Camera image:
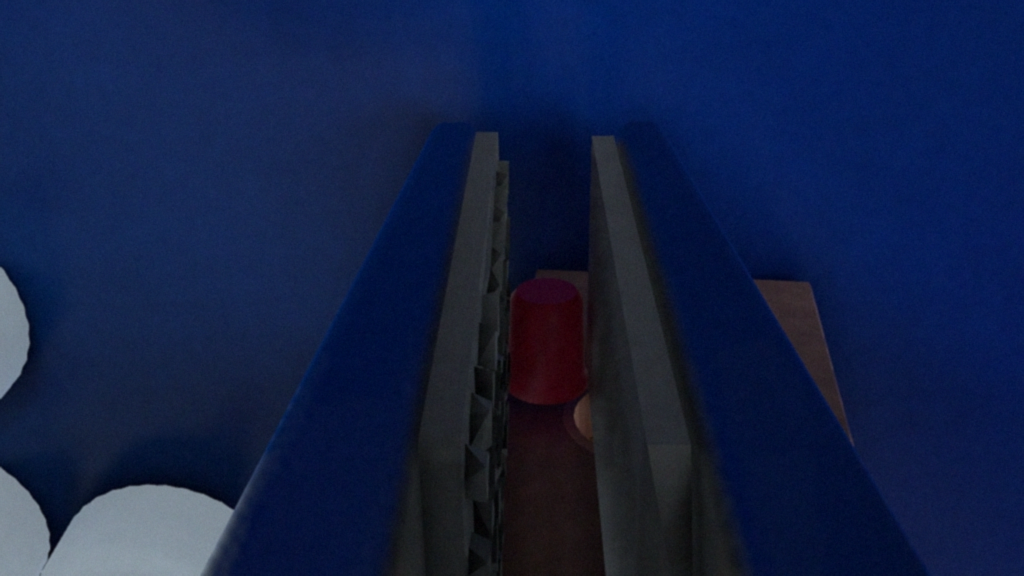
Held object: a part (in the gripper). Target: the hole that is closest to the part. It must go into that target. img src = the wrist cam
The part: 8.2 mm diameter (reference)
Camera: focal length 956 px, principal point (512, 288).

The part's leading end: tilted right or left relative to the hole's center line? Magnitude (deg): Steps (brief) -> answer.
Leading end at (546, 382)
10 mm back along its center line: (546, 290)
If it were straight, that would be at (545, 294)
The difference has a component of 0.4 px right
At about 10.64 px/mm, that's 0.4 / 10.64 = 0.0 mm
Its back end leans asin(0.0 / 10) = 0° that way
Final answer: 0°

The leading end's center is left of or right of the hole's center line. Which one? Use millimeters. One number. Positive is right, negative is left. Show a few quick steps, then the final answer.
Leading end at (546, 382), hole at (632, 416)
Gap along the axis ≈ 4.3 mm
Pushed straight in, it lands at (546, 417)
Its miss has a component of 85.5 px left
Scale that way ≈ 9.94 px/mm
Offset = 85.5 / 9.94 = 8.6 mm
Final answer: -8.6

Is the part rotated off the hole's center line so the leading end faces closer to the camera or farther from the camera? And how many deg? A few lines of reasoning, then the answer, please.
Leading end at (546, 382)
10 mm back along its center line: (546, 290)
If it were straight, that would be at (545, 294)
The difference has a component of 4.1 px farther from the camera
At about 5.34 px/mm, that's 4.1 / 5.34 = 0.8 mm
Its back end leans asin(0.8 / 10) = 5° that way, so its leading end points closer to the camera
Final answer: 5° closer
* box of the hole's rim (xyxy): [574, 383, 690, 453]
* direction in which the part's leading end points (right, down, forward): [0.01, 0.90, 0.43]
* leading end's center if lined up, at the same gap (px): (633, 381)
